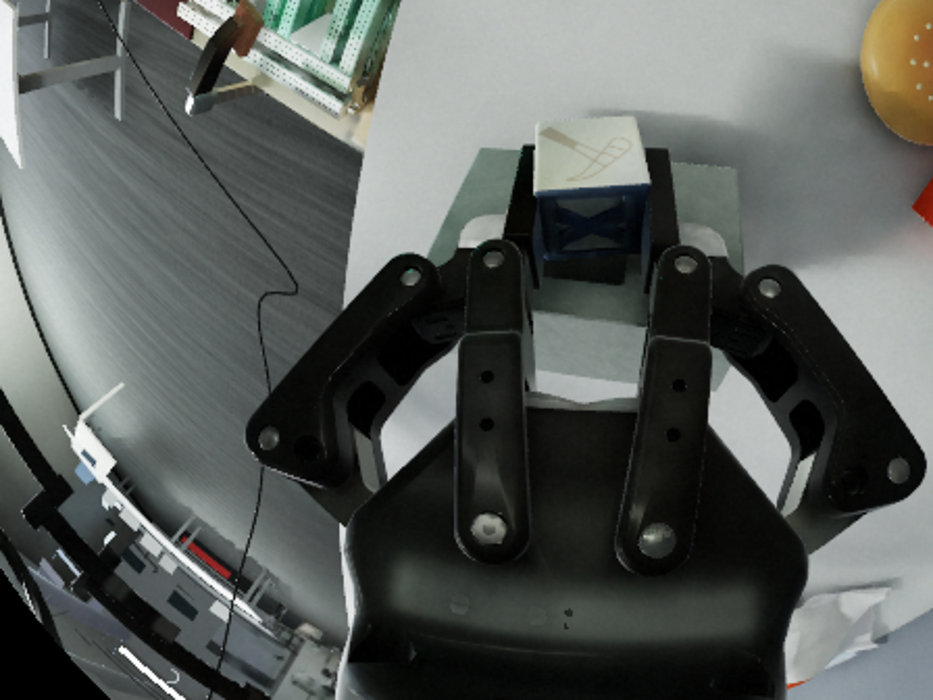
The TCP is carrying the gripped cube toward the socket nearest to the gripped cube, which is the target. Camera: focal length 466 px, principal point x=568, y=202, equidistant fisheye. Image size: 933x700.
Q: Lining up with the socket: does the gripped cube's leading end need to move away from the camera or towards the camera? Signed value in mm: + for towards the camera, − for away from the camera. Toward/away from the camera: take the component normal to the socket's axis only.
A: 5.1
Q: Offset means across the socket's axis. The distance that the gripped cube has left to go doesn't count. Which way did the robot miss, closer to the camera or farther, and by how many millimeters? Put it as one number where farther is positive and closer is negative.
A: +5.1 mm
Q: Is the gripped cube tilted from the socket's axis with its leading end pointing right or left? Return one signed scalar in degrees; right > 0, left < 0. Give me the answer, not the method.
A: -1
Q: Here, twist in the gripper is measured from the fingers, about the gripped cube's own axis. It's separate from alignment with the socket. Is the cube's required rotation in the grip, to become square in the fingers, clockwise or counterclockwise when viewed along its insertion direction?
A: Clockwise
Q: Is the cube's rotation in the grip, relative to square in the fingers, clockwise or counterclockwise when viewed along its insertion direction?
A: Counterclockwise
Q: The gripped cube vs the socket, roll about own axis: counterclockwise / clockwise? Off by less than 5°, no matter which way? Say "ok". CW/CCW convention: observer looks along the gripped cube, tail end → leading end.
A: Counterclockwise
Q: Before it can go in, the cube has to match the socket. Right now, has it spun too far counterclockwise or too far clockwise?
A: counterclockwise
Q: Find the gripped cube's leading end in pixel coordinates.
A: x=591, y=220
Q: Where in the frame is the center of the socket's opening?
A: x=579, y=237
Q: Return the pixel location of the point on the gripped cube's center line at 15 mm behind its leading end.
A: x=590, y=186
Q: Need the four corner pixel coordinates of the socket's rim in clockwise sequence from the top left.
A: x=541, y=196, x=634, y=205, x=623, y=286, x=516, y=273
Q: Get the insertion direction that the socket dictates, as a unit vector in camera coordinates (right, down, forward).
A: [0.06, 0.70, 0.71]
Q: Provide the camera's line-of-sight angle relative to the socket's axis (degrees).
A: 40
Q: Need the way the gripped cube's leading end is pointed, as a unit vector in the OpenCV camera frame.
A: [0.05, 0.69, 0.72]
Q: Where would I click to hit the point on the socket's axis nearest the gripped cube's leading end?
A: x=578, y=233
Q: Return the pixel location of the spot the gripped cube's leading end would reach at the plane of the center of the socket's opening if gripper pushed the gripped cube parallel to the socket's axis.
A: x=591, y=224
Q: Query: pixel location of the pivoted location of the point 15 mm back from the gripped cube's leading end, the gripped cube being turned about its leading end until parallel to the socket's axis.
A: x=589, y=186
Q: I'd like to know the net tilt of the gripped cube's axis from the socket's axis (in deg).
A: 1
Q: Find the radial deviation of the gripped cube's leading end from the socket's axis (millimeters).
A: 6.6
